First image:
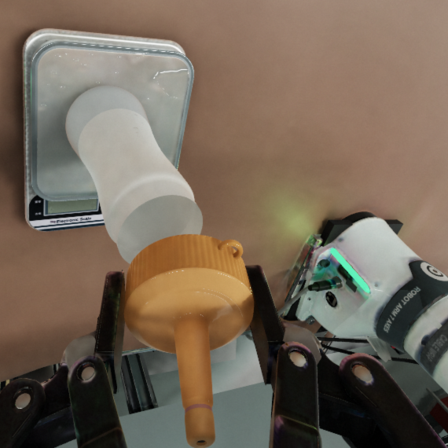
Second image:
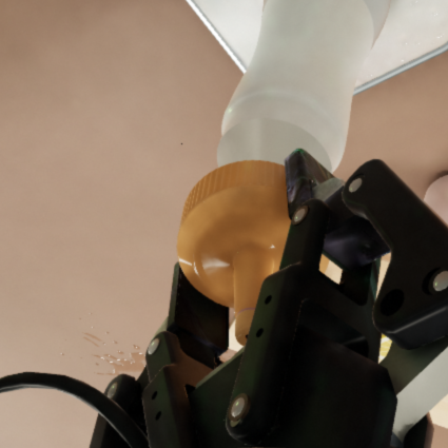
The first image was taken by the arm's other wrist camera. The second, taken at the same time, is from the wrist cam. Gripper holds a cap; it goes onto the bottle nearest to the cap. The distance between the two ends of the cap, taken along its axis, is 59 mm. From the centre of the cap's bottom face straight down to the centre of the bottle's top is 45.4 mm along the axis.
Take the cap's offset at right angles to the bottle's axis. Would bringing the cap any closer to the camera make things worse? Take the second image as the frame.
No
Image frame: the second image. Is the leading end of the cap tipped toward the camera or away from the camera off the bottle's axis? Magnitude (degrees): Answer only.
16° away
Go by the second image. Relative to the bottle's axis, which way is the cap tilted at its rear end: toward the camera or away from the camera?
Toward
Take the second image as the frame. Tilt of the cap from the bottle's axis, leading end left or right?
Left
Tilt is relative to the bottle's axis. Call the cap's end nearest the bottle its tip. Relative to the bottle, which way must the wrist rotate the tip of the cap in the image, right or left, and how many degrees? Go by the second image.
Right, 8 degrees
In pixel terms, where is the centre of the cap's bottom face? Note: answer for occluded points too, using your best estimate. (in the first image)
x=186, y=278
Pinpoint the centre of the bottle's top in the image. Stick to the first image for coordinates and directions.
x=153, y=217
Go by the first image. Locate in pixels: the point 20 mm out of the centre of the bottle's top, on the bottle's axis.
x=165, y=241
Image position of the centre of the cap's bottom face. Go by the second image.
x=255, y=225
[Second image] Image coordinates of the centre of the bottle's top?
x=280, y=145
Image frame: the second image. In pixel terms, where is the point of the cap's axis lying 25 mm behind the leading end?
x=253, y=265
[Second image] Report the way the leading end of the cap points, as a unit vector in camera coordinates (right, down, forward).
[-0.03, -0.57, 0.82]
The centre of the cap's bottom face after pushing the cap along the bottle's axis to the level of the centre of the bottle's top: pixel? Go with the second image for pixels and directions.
x=279, y=147
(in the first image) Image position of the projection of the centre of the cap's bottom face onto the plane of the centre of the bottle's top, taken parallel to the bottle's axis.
x=155, y=216
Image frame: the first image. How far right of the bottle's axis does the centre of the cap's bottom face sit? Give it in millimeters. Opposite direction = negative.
1.1
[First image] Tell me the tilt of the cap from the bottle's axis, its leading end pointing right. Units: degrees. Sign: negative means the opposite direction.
17
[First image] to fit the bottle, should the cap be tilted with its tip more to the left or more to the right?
left
